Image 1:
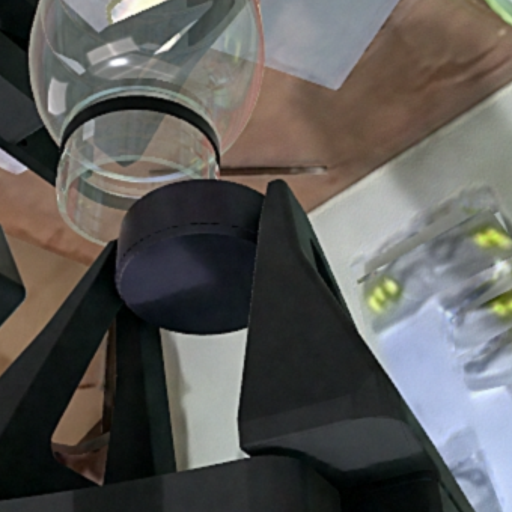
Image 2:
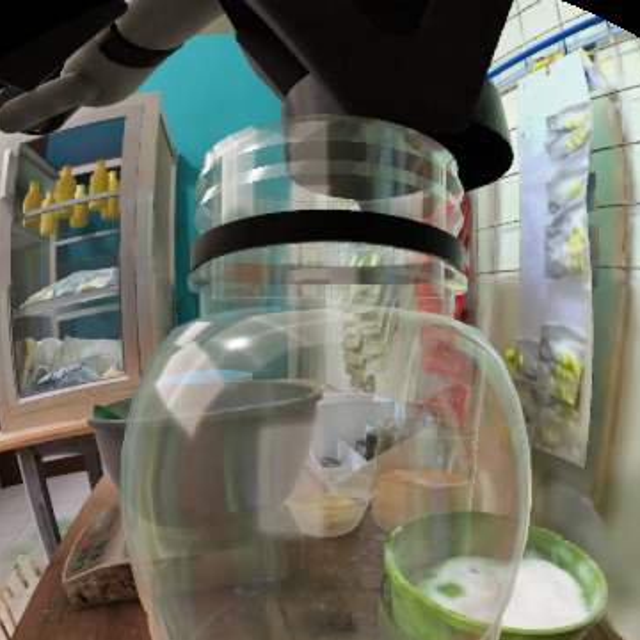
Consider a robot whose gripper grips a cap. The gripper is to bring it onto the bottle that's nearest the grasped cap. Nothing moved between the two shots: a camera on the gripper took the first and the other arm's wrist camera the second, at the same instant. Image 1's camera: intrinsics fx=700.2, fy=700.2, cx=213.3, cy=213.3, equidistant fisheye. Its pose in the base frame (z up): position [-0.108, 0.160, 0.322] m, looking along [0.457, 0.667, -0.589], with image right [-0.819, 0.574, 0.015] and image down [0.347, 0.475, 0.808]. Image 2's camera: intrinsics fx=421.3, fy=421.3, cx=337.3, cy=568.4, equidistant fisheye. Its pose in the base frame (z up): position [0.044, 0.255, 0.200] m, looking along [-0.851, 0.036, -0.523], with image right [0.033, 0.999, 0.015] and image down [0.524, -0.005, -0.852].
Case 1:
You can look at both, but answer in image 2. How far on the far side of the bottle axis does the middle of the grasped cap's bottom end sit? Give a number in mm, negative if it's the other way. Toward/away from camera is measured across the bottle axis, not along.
11

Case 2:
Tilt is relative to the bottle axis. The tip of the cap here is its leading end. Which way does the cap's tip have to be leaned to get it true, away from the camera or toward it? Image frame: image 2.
Away

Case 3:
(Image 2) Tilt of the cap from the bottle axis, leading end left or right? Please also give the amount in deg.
right, 6°

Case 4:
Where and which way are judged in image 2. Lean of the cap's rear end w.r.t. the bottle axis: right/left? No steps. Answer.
left

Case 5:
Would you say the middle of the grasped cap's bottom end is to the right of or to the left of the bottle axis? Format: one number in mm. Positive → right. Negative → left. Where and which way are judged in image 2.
11

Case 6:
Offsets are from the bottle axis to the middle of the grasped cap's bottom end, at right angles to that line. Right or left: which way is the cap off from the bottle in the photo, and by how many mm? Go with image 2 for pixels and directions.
Right, 11 mm
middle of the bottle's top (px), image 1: [136, 208]
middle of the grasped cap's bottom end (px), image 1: [204, 239]
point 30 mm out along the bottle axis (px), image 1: [129, 326]
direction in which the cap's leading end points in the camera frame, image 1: [-0.02, -0.73, 0.68]
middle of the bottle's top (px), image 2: [329, 169]
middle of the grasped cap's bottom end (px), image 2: [400, 164]
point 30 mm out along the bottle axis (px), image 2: [332, 32]
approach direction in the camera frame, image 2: [-0.01, 0.85, 0.52]
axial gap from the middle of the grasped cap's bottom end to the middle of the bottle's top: 6 mm
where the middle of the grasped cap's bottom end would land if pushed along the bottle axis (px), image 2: [400, 193]
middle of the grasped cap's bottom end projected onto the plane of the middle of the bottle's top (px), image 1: [203, 217]

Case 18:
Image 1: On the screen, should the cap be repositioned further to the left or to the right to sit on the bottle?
It should be repositioned further to the left.

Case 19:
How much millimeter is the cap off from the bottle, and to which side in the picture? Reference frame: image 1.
16 mm to the right
